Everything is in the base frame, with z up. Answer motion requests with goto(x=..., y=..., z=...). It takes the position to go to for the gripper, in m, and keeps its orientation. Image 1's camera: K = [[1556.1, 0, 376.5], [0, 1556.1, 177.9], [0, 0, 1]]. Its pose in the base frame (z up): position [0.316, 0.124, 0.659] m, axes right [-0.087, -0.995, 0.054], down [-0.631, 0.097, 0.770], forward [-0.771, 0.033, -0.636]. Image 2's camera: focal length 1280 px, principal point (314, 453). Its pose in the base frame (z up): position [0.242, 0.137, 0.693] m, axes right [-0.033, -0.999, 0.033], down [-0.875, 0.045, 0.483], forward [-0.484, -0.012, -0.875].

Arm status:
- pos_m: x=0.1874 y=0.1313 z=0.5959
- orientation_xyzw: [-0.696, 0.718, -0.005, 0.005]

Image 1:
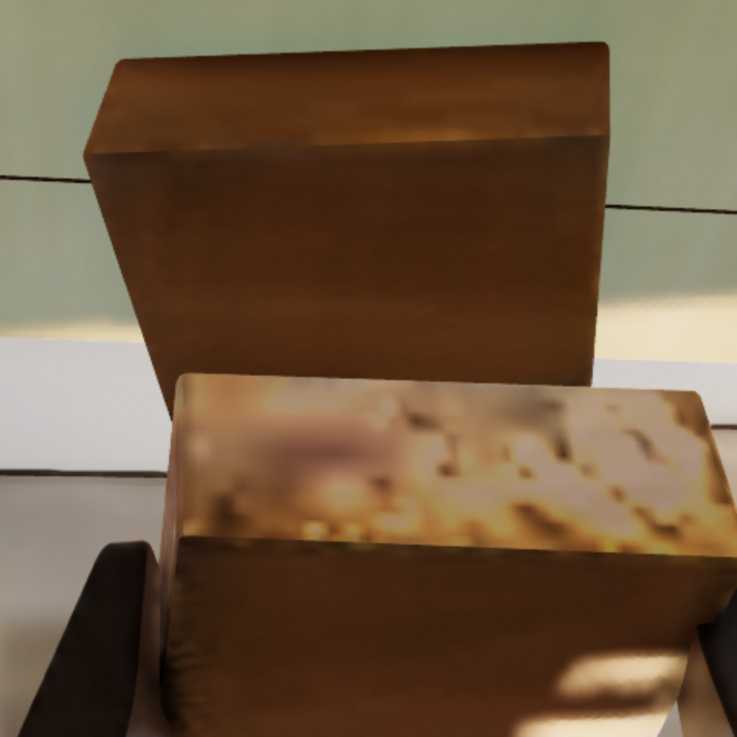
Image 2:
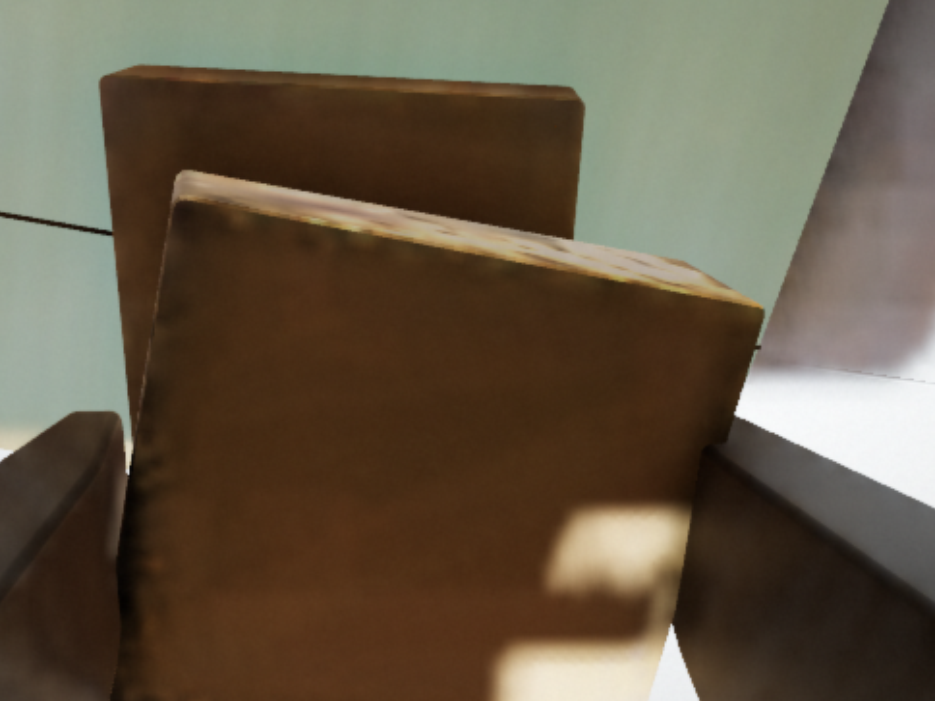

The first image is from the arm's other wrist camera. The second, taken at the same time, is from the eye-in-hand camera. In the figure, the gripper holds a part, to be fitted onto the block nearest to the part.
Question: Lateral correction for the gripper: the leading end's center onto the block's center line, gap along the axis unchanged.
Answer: goto(x=0.1932, y=0.1340, z=0.5959)
